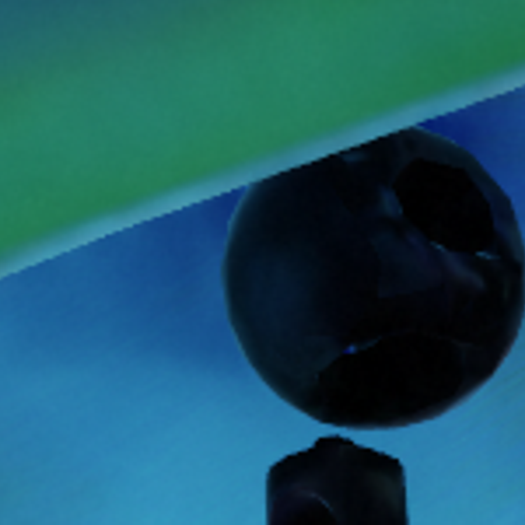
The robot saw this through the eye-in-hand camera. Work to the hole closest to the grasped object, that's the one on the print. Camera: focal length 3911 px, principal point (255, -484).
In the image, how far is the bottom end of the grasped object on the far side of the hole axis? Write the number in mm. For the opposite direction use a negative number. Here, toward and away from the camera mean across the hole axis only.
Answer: 5
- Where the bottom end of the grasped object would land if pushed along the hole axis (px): (330, 429)
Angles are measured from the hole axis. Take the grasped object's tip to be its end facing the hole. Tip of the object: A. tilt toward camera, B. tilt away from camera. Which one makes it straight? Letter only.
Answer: B
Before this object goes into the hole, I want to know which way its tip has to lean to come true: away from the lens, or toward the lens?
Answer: Away from the lens
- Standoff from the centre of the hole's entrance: 1 mm
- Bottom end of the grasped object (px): (333, 444)
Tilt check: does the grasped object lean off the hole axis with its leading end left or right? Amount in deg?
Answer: Right, 6 degrees
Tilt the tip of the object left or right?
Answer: Left
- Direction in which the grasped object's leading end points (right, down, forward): [-0.04, -0.76, 0.64]
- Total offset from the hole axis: 6 mm
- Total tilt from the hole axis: 7 degrees
